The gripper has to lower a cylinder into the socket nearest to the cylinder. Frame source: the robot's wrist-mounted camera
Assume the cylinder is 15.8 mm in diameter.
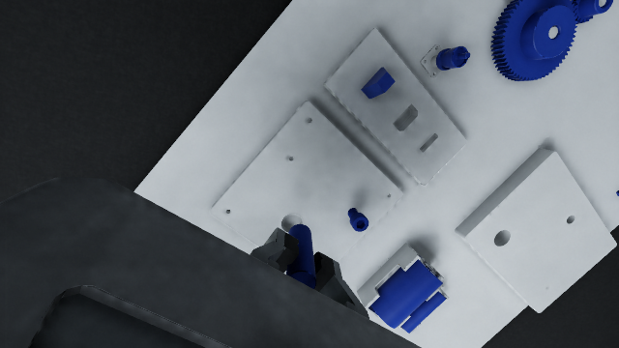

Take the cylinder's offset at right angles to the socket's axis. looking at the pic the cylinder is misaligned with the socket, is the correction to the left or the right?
to the left
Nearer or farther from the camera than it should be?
nearer
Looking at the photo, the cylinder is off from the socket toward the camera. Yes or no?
Yes
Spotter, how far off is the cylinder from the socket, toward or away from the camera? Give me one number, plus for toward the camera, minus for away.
+4 mm
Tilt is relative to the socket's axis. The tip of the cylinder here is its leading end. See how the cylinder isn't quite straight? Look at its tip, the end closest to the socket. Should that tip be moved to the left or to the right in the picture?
Left
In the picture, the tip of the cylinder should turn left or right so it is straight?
left
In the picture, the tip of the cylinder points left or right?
right
